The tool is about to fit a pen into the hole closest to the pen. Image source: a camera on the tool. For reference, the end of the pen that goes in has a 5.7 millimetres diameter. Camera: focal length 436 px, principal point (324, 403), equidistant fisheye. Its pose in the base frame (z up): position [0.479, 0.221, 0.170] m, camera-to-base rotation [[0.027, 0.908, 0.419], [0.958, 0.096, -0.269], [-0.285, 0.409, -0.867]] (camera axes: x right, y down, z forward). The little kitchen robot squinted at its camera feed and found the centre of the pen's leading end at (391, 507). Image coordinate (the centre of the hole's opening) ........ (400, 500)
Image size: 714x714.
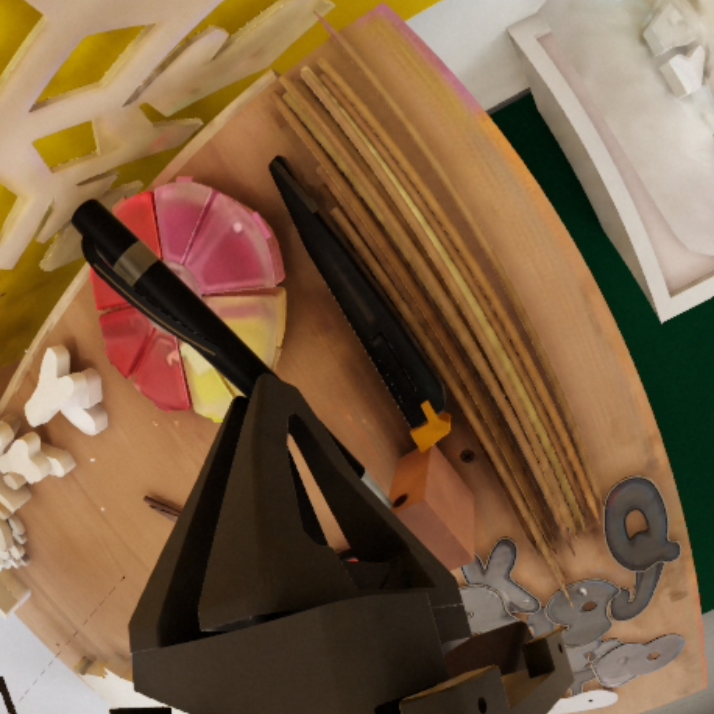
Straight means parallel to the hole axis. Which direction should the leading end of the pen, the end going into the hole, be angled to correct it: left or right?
left
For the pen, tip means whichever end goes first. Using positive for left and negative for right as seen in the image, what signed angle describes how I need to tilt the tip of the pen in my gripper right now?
5°
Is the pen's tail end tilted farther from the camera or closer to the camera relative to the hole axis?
Closer
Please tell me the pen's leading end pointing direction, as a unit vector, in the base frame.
[0.76, 0.62, -0.21]
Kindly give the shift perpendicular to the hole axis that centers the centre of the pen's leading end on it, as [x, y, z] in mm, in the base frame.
[-1.5, 1.7, -4.4]
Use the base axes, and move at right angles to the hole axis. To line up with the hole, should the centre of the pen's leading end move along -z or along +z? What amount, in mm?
-z, 4.4 mm
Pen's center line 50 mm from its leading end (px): (297, 420)
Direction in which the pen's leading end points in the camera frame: [0.67, 0.66, 0.33]
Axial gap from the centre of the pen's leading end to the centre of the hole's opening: 1.6 mm
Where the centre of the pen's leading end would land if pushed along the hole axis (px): (393, 510)
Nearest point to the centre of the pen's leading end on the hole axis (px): (397, 497)
